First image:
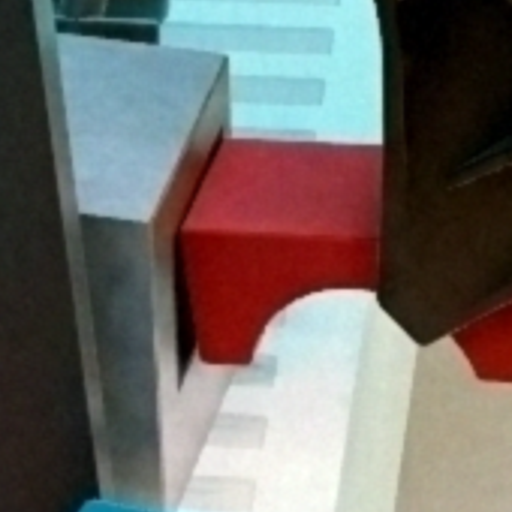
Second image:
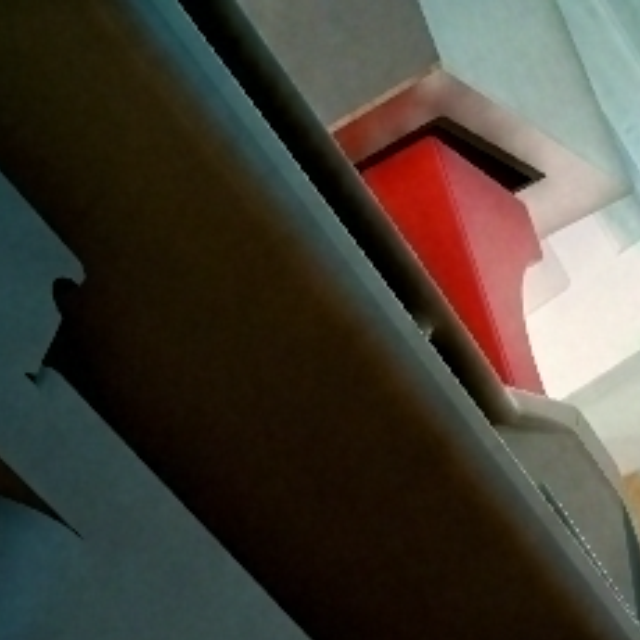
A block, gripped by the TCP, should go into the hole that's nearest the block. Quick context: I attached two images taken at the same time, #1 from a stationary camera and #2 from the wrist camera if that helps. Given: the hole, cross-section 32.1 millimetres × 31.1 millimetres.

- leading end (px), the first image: (211, 249)
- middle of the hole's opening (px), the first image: (200, 258)
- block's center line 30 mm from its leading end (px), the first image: (375, 257)
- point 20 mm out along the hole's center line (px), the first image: (310, 272)
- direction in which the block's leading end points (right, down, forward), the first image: [-0.95, -0.06, 0.29]
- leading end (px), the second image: (386, 219)
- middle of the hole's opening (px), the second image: (388, 209)
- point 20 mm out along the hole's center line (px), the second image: (436, 342)
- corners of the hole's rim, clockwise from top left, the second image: (230, 241), (436, 124), (533, 179), (349, 276)
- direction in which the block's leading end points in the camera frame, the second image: [-0.26, -0.91, 0.33]
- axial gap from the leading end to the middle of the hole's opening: 2.0 mm
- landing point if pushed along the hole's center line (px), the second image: (381, 205)
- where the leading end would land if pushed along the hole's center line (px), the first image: (200, 248)
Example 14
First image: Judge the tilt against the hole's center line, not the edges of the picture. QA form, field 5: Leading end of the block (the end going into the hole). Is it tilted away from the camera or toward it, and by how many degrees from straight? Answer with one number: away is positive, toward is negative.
4°
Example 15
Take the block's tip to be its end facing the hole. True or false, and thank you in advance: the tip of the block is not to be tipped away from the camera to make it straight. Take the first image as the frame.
True
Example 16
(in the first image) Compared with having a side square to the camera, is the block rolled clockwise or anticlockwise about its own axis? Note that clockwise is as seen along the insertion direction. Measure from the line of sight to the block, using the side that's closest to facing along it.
anticlockwise
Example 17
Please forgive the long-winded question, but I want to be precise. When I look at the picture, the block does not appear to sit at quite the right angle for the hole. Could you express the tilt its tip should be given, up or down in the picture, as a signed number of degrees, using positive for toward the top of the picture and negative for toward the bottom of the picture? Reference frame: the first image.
+5°
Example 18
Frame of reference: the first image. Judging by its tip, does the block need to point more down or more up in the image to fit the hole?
up
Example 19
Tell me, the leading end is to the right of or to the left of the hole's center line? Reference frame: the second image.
left
